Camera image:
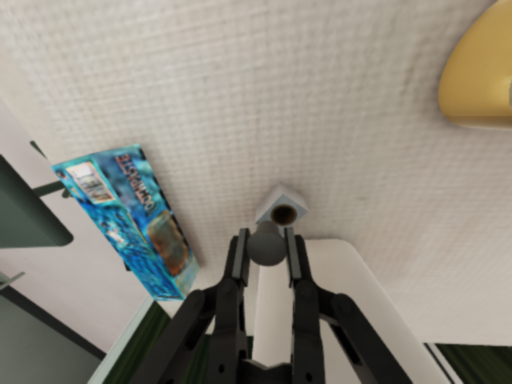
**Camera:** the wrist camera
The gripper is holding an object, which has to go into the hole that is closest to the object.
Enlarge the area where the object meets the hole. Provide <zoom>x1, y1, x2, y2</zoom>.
<zoom>230, 180, 340, 290</zoom>
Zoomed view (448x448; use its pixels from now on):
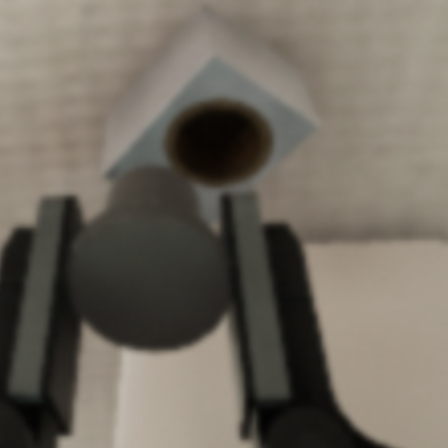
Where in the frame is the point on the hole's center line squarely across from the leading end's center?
[228, 217]
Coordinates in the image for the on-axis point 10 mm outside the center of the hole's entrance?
[221, 168]
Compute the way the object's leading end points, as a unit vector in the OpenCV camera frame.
[0.10, -0.32, 0.94]
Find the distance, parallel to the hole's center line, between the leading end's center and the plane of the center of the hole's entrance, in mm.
27.2 mm
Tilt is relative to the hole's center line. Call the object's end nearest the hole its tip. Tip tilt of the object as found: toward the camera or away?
As found, the tip is tilted 8.7° away from the camera.
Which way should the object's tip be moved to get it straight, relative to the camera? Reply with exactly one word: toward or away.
toward
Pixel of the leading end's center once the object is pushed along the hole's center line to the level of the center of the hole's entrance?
[153, 133]
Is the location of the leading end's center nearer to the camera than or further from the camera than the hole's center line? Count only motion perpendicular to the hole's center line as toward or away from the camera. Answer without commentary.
Nearer
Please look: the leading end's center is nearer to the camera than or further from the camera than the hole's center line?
Nearer
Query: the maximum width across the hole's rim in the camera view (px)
88
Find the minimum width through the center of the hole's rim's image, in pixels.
71
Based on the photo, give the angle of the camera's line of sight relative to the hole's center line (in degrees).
36.5
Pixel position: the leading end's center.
[153, 203]
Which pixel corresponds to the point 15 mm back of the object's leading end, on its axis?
[150, 245]
